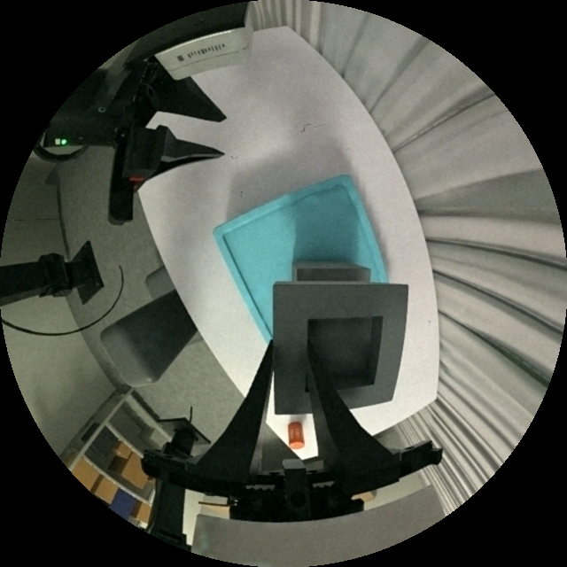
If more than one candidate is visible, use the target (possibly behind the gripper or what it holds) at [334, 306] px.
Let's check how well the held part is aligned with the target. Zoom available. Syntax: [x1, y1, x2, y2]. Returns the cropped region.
[210, 240, 440, 470]
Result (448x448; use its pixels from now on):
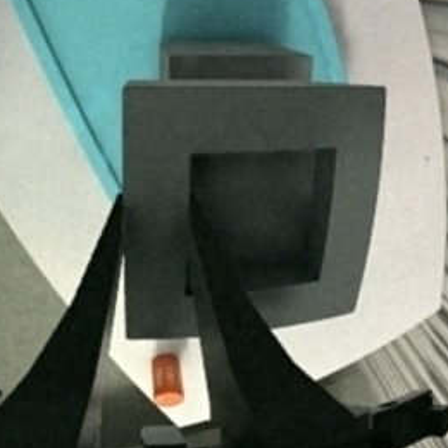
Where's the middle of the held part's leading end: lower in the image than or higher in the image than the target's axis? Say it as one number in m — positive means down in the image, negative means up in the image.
+0.0083
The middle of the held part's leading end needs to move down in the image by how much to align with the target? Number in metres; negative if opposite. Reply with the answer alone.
-0.0083
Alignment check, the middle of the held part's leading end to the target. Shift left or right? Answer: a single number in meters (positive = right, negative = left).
+0.0240
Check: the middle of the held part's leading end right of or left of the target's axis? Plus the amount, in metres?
Left, 0.0240 m
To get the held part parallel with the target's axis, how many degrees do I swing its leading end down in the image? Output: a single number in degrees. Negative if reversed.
-10
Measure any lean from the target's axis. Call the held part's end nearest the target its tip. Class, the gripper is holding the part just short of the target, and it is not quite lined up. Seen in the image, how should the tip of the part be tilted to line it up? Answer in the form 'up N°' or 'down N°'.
up 10°
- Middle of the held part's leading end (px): (214, 166)
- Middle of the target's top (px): (241, 129)
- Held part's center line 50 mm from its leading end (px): (239, 197)
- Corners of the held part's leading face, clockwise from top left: (127, 79), (296, 80), (286, 237), (128, 246)
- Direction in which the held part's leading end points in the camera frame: [-0.02, -0.03, 1.00]
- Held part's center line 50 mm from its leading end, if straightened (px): (238, 216)
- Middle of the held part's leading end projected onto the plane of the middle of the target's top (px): (202, 143)
